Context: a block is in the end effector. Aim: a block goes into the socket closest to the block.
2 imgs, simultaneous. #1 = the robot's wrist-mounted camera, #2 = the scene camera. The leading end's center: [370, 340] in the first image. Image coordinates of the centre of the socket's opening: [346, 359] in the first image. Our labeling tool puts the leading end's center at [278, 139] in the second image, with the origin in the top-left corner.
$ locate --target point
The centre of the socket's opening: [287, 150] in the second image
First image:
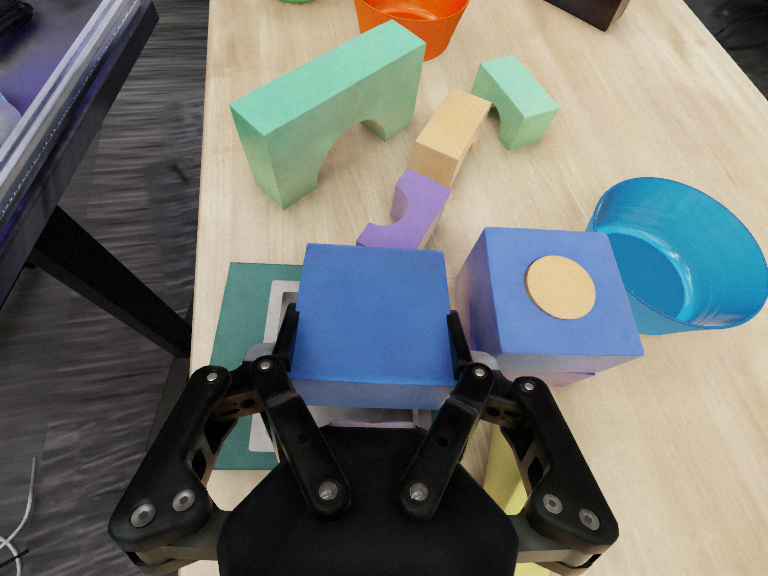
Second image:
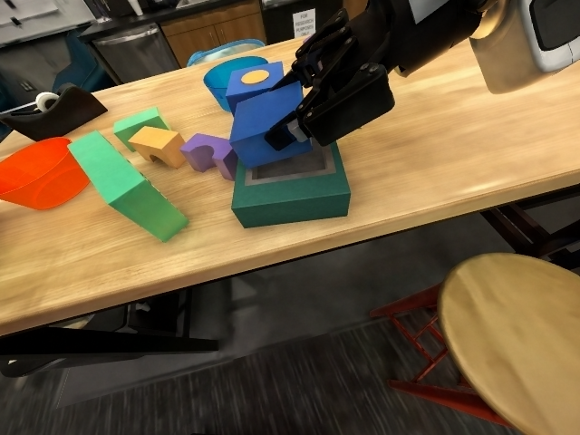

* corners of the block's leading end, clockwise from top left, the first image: [311, 282], [431, 288], [441, 410], [293, 406]
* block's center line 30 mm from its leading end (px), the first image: [373, 313]
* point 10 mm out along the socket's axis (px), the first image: [346, 354]
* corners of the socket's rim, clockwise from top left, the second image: [254, 134], [318, 124], [328, 169], [251, 180]
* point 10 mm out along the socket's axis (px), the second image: [286, 142]
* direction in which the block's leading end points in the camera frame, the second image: [0.31, 0.51, 0.80]
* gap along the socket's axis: 6.6 mm
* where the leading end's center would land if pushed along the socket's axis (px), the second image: [279, 144]
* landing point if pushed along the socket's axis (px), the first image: [369, 344]
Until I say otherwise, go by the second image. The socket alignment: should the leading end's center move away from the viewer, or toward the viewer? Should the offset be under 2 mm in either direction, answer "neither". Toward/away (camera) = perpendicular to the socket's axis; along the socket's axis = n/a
toward
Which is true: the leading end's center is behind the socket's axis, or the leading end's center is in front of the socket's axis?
behind
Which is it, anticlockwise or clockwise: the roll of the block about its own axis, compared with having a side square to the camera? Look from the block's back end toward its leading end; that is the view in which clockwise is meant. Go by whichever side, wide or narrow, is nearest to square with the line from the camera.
clockwise
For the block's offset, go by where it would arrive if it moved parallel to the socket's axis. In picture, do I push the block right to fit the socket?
Yes
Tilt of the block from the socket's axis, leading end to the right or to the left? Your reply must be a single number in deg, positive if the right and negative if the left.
10
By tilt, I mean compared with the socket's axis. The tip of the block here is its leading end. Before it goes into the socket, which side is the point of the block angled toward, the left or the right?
It's angled toward the right.
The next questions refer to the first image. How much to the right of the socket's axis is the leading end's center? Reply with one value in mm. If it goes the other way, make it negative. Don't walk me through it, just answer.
12.9
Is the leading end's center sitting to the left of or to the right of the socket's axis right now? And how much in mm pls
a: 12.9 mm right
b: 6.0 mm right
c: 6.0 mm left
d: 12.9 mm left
a
